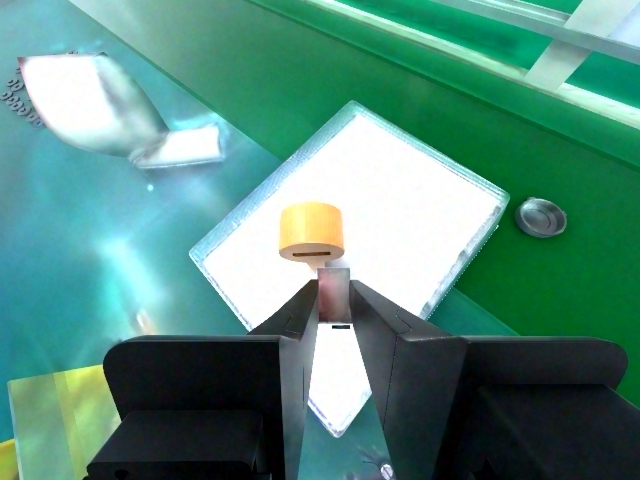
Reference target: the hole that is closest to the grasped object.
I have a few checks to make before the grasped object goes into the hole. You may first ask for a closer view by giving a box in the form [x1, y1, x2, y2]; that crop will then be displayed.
[240, 190, 390, 340]
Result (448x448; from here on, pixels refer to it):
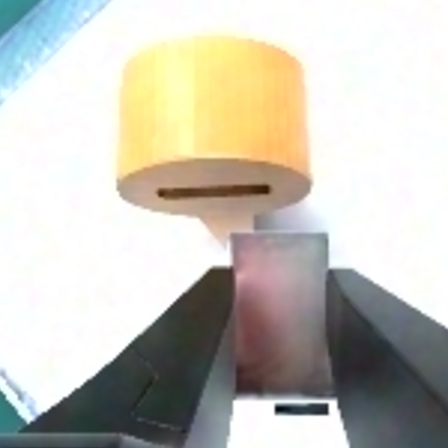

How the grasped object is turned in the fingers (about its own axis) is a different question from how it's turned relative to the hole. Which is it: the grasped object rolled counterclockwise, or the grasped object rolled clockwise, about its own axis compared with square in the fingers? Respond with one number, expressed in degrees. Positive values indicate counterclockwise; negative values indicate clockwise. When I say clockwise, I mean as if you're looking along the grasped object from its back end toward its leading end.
2
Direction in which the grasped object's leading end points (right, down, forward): [0.00, -0.91, 0.41]
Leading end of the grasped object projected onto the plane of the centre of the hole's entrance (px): (275, 195)
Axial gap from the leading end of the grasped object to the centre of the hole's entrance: 7.3 mm

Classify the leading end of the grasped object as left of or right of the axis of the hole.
Right

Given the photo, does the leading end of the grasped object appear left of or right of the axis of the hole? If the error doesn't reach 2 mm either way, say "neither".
Right

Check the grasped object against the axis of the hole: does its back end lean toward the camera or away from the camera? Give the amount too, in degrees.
Toward, 3°

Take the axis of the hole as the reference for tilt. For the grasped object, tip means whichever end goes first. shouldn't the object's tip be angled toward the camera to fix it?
yes
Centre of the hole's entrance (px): (214, 192)

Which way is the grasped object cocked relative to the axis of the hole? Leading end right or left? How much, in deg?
Right, 1°

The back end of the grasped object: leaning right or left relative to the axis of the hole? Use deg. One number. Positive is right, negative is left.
-1
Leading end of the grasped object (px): (277, 233)
